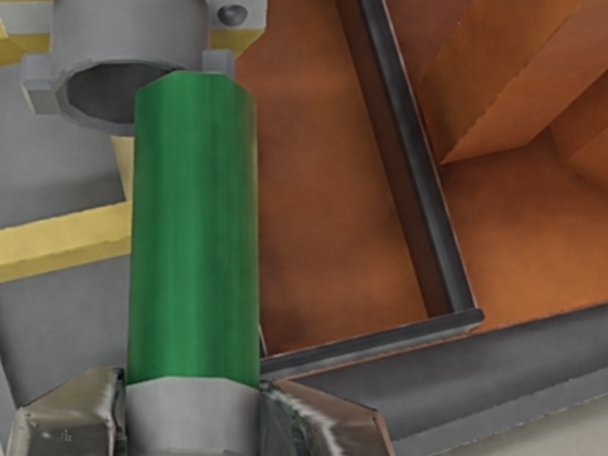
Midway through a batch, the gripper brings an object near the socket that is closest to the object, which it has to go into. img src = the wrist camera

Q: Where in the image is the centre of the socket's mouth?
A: (128,101)

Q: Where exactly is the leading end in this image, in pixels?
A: (194,101)

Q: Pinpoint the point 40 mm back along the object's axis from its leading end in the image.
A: (190,432)

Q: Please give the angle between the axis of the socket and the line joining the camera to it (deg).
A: 61 deg

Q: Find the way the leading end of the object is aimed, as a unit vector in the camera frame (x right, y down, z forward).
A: [0.02, -0.95, 0.31]

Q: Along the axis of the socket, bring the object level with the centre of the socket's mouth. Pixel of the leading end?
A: (194,84)

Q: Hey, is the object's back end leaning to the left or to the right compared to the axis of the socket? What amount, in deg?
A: 0 deg

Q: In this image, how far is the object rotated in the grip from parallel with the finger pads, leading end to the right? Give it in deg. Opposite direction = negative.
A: 0

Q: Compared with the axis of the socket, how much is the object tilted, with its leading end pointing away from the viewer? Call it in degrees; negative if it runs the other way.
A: 3

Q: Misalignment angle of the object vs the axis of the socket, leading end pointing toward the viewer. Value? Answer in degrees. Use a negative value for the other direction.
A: -3

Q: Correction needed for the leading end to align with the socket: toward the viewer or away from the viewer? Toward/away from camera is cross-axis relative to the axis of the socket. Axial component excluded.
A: away

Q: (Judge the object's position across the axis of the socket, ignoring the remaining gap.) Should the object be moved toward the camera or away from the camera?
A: away from the camera
